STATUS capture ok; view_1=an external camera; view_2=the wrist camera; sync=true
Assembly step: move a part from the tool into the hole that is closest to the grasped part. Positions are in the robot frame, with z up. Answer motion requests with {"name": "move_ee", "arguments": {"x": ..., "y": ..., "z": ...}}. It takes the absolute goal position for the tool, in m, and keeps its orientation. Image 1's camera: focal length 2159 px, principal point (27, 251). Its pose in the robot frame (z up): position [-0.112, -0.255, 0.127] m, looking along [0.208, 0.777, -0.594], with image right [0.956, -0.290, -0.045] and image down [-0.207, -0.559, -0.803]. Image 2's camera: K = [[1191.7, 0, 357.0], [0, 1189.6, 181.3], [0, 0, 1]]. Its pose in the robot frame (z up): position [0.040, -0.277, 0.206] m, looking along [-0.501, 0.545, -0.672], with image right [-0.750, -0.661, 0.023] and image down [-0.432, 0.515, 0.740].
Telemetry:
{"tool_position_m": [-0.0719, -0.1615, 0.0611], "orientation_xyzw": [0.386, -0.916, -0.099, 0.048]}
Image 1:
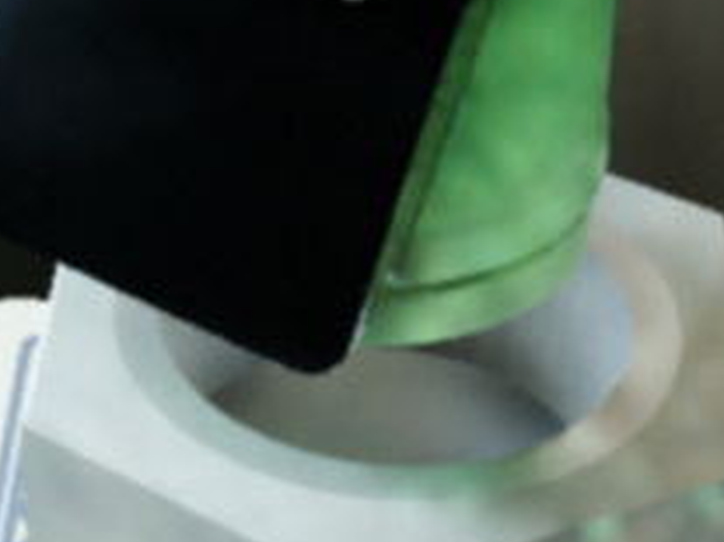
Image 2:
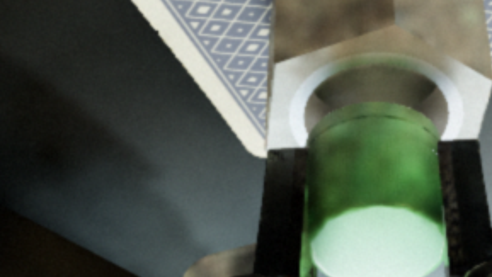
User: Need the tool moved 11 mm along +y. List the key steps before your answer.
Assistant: Now at [-0.0719, -0.1615, 0.0611]
Move by [0.0000, 0.0110, 0.0000]
x: -0.0719 + 0.0000 = -0.0719
y: -0.1615 + 0.0110 = -0.1505
z: 0.0611 + 0.0000 = 0.0611
Answer: {"name": "move_ee", "arguments": {"x": -0.0719, "y": -0.1505, "z": 0.0611}}
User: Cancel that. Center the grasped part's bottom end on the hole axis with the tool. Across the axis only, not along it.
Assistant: {"name": "move_ee", "arguments": {"x": -0.0707, "y": -0.1638, "z": 0.0611}}
